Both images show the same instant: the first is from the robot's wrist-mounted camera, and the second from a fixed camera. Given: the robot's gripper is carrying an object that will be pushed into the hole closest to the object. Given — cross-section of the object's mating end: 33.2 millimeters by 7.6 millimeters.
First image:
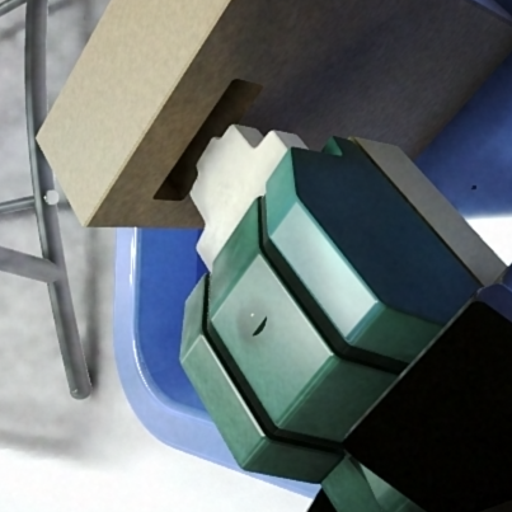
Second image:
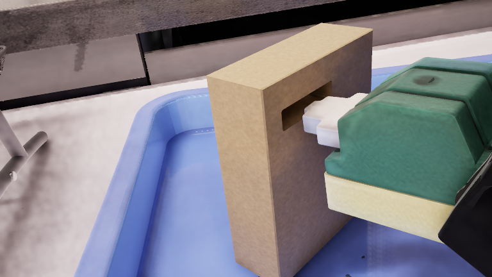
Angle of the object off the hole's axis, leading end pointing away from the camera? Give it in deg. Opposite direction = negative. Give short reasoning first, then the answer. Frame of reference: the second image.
If it were straight, the object would be seen about 58° from end-on
It's seen about 58° from end-on
Its tail end leans 58 - 58 = 0°
So: 0
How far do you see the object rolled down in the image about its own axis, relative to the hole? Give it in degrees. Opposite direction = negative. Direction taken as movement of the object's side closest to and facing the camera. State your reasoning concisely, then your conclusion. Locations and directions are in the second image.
Across its leading end, its midline runs from (308,104) to (311,120)
Matched to the hole, that would run from (309,104) to (310,120)
So it's rolled about 2° down in the image
So: 2
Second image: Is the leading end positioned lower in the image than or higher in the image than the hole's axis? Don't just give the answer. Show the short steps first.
Leading end at (309,112), hole at (308,104)
Gap along the axis ≈ 1.3 mm
Pushed straight in, it lands at (307,111)
Its miss has a component of 7.0 px down in the image
Scale that way ≈ 2.43 px/mm
Offset = 7.0 / 2.43 = 2.9 mm
So: lower
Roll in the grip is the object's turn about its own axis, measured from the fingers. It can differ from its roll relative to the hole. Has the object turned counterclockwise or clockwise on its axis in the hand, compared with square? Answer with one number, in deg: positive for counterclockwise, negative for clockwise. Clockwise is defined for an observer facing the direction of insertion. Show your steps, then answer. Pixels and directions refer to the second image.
Across its leading end, its midline runs from (308,104) to (311,120)
Square in the fingers, that would run from (308,104) to (310,120)
So it's rolled about 0°
So: 0
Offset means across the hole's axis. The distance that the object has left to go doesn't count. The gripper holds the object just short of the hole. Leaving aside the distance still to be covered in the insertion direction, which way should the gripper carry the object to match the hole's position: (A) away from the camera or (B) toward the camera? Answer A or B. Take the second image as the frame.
B
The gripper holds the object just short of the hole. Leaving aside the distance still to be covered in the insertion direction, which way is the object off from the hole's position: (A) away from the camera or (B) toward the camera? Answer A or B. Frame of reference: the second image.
A
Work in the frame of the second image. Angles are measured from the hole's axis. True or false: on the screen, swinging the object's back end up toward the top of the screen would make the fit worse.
True
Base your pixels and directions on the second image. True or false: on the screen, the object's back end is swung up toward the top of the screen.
True
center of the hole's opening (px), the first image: (206,144)
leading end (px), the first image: (216,152)
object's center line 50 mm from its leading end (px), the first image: (336,324)
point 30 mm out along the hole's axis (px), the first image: (276,246)
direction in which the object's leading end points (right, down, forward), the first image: [-0.50, -0.68, 0.54]
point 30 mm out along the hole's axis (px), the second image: (374,121)
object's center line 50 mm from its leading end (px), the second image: (433,131)
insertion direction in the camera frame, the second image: [-0.73, -0.26, 0.63]
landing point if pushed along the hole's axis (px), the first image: (213,148)
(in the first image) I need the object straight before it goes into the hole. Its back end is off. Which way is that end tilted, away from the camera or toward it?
Toward the camera.
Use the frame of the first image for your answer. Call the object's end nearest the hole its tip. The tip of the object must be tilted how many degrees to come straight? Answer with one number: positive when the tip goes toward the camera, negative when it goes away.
+5°
